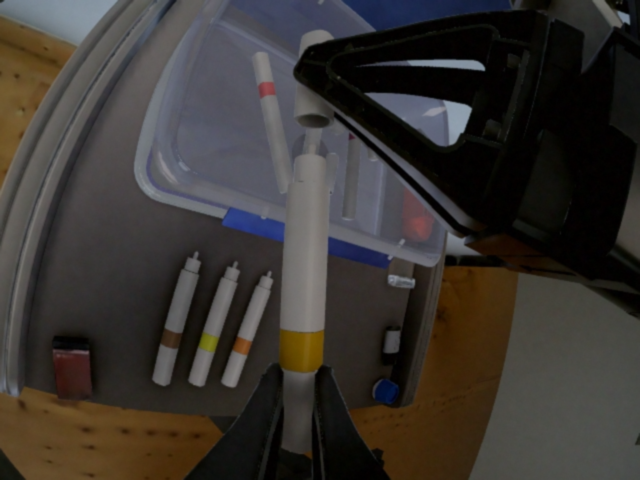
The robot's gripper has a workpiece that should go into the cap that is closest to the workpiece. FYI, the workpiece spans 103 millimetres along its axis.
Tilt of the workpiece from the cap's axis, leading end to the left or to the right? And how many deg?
0 degrees
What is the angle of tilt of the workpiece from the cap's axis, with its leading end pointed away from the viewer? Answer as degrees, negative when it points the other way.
4
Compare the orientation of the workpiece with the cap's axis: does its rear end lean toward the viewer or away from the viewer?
Toward
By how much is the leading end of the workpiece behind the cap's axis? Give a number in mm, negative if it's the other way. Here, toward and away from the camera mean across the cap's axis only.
0.3
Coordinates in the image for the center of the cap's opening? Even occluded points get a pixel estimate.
(313, 121)
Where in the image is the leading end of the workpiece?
(311, 143)
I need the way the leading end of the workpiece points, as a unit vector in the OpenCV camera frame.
[0.04, -0.99, 0.12]
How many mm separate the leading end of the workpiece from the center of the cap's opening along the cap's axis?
8.0 mm
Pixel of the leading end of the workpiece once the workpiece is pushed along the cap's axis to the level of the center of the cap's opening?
(312, 121)
